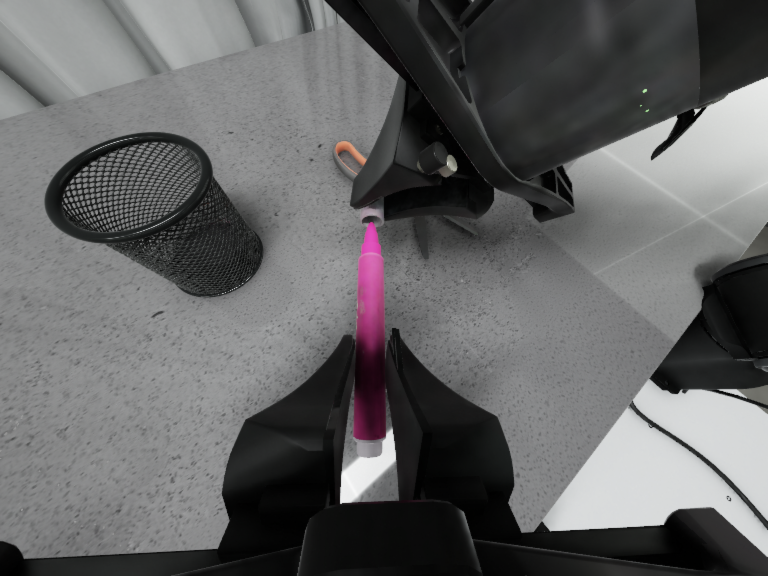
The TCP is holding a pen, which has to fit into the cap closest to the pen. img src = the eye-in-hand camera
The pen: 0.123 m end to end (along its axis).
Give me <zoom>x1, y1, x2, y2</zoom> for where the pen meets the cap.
<zoom>310, 170, 410, 270</zoom>
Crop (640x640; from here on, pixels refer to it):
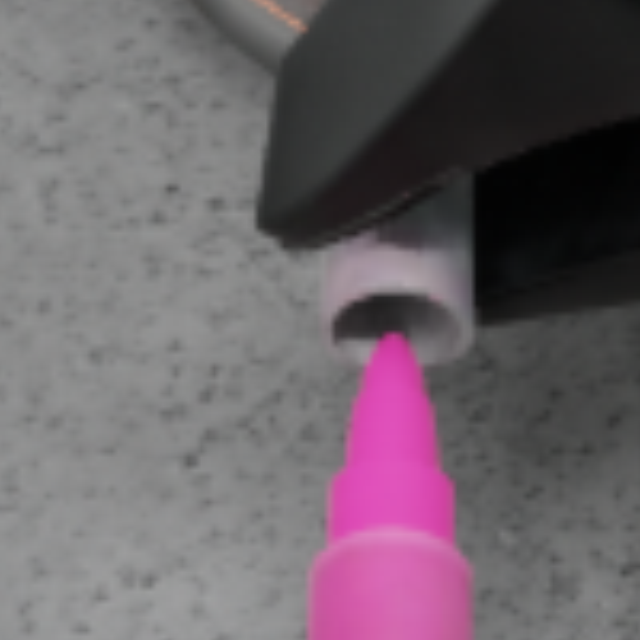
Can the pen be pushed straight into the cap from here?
Yes. It's lined up and straight, so slide it straight in.
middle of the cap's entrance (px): x=395, y=332
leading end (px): x=393, y=336
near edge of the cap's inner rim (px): x=395, y=291
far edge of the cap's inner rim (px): x=395, y=370
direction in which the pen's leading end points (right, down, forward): [-0.01, -0.94, 0.35]
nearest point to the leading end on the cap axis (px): x=395, y=337
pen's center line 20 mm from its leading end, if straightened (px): x=393, y=517
